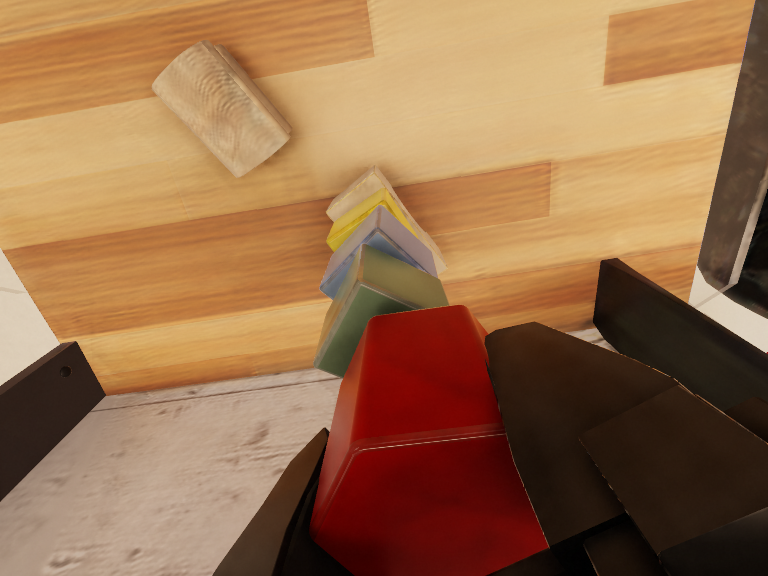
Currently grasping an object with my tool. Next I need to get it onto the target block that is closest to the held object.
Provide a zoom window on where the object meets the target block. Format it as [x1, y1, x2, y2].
[250, 146, 680, 576]
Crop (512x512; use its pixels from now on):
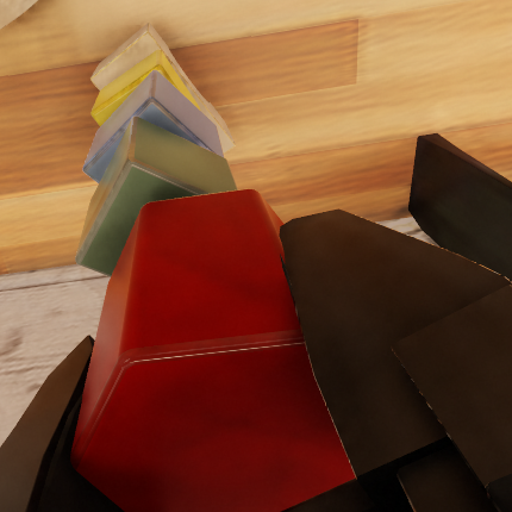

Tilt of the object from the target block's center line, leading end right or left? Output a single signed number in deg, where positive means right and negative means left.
+1

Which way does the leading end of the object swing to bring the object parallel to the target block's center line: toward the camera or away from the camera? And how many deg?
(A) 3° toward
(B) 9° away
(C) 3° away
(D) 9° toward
A

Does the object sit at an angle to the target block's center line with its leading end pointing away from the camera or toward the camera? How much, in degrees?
away, 3°

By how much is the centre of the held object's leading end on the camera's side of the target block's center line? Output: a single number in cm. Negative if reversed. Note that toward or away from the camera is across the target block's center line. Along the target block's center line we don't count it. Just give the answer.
-0.53

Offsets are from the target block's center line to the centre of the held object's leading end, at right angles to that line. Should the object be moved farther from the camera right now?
No
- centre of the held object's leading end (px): x=208, y=273
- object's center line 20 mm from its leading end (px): x=220, y=343
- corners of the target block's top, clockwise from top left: x=128, y=157, x=250, y=212, x=184, y=309, x=71, y=265
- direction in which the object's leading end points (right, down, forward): [0.01, -0.36, 0.93]
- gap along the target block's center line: 0.66 cm
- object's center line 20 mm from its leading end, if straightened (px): x=223, y=348
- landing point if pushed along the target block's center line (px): x=205, y=254
